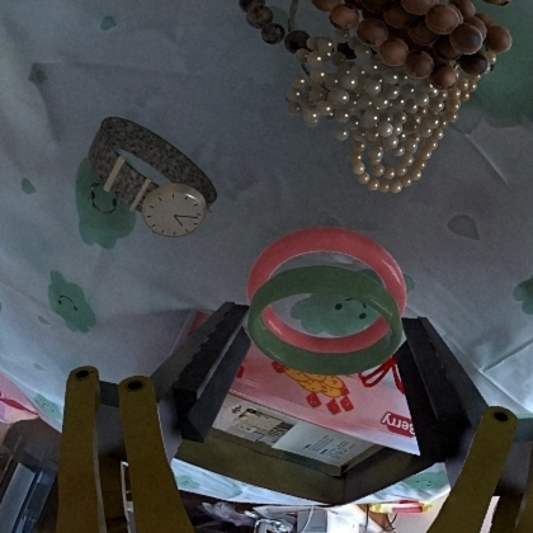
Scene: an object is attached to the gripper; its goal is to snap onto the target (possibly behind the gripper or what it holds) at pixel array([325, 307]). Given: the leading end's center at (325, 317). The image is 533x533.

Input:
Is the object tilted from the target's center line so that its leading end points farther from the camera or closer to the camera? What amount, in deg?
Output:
closer, 10°

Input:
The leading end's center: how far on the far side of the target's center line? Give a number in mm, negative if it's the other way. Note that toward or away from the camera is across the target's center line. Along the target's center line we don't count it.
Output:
-10.5
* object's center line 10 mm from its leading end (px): (323, 335)
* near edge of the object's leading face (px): (330, 263)
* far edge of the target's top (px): (320, 359)
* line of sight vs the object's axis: 53°
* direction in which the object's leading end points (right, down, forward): [0.13, -0.77, 0.63]
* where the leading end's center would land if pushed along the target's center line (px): (327, 292)
